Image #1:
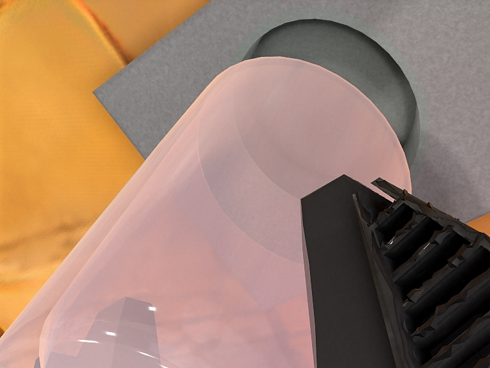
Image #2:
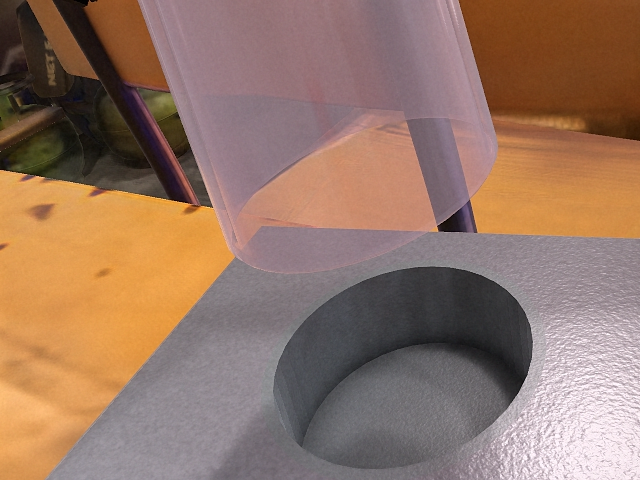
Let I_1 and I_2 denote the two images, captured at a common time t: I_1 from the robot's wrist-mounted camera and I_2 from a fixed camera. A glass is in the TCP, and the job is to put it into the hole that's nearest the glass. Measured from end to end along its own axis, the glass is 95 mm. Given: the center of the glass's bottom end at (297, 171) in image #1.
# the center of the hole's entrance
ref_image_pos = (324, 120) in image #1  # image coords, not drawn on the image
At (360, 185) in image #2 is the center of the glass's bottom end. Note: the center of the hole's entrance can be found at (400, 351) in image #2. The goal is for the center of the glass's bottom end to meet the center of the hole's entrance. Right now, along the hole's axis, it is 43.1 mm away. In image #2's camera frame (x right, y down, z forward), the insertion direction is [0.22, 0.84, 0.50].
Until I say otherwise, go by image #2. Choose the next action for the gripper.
Swing the glass's tail end 4° right and 2° toward the camera, pivoting on its leading end. Shift the glass 2.9 mm toward the camera. Then slide it straight in.
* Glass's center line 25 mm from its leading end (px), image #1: (274, 220)
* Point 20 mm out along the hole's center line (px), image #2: (386, 282)
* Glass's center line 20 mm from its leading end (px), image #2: (333, 96)
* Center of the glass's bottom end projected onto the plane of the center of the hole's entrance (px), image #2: (394, 344)
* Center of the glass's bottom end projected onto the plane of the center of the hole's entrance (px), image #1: (315, 118)
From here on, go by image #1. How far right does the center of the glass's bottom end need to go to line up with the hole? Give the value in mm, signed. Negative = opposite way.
+3.1
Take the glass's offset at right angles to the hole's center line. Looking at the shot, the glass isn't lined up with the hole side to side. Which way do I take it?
Right
